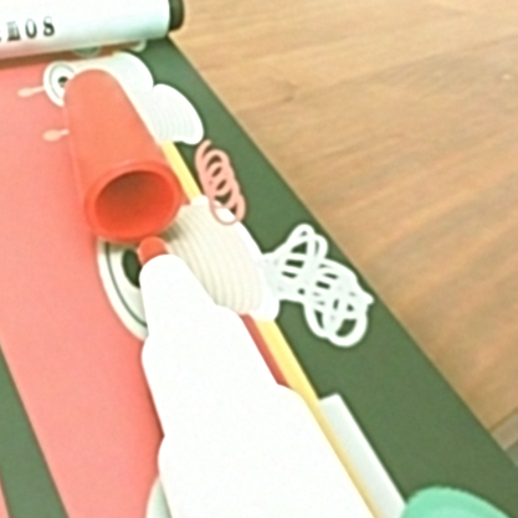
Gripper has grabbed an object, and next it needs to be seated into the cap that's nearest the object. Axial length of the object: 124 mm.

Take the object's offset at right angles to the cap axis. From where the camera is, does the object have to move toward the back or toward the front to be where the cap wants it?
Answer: front
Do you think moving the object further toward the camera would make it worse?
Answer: No
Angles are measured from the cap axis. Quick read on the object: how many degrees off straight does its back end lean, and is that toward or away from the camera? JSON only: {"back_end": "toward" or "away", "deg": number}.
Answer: {"back_end": "toward", "deg": 3}
